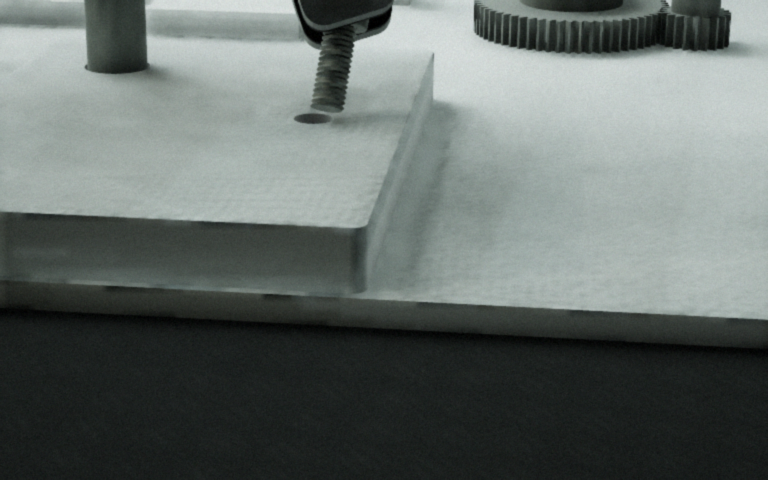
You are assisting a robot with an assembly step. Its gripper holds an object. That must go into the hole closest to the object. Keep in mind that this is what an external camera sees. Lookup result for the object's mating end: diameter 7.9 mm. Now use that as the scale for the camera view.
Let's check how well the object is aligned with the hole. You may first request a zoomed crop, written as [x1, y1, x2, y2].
[260, 0, 390, 130]
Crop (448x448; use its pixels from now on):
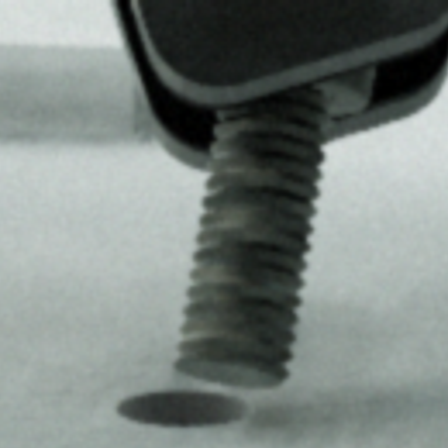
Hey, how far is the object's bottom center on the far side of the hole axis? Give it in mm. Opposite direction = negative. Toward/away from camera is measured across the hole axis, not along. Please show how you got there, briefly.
Bottom at (231, 375), hole at (184, 407)
Gap along the axis ≈ 2.6 mm
Pushed straight in, it lands at (231, 412)
Its miss has a component of 5.0 px toward the camera
Scale that way ≈ 3.96 px/mm
Offset = 5.0 / 3.96 = 1.3 mm
Answer: -1.3
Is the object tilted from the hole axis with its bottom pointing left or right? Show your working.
Bottom at (231, 375)
10 mm back along its center line: (255, 232)
If it were straight, that would be at (230, 230)
The difference has a component of 24.9 px right
At about 14.83 px/mm, that's 24.9 / 14.83 = 1.7 mm
Its back end leans asin(1.7 / 10) = 10° that way, so its bottom points left
Answer: Left
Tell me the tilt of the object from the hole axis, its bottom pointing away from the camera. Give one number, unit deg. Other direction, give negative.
-27
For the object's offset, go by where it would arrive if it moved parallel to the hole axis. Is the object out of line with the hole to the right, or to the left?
right
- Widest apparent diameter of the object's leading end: 117 px
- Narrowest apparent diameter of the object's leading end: 23 px
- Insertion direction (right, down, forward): [-0.01, 0.94, 0.34]
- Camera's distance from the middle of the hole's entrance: 39.2 cm
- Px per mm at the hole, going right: 14.7
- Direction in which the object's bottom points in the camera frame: [-0.16, 0.98, -0.13]
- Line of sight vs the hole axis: 74 degrees
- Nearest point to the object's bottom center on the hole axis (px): (184, 370)
